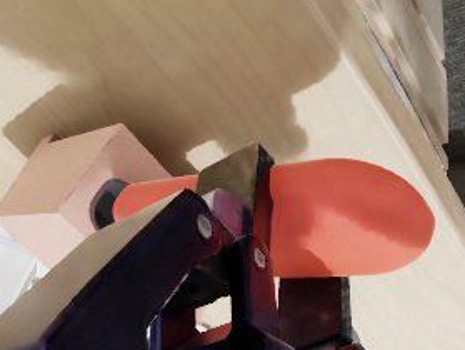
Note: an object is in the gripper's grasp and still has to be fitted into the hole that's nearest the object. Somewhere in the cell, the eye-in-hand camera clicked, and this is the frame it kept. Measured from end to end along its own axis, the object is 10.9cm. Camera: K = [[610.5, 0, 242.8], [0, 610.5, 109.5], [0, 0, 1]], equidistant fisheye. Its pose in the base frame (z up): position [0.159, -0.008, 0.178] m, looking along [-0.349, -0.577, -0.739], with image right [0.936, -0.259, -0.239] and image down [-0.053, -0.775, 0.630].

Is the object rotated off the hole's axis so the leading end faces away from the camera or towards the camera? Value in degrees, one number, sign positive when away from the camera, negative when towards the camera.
0
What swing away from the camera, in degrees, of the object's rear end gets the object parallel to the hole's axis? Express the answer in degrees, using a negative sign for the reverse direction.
0
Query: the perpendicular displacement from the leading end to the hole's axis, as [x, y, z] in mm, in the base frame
[0.8, -1.6, -0.7]
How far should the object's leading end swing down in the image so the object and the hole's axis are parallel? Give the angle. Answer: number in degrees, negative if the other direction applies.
0
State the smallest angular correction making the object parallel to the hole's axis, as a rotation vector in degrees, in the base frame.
[0, 0, -1]
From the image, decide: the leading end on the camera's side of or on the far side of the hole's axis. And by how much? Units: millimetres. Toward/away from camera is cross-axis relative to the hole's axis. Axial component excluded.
Camera's side, 2 mm
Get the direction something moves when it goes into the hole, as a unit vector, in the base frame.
[-0.91, -0.34, -0.23]
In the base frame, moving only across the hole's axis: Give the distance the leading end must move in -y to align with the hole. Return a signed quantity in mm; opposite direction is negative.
2
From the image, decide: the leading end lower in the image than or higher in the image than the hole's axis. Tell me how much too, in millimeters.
Higher, 1 mm
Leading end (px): (155, 231)
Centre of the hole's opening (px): (139, 232)
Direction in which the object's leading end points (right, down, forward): [-0.70, 0.17, 0.69]
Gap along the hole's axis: 13 mm
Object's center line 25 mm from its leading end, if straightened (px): (200, 229)
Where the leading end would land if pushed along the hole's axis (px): (135, 231)
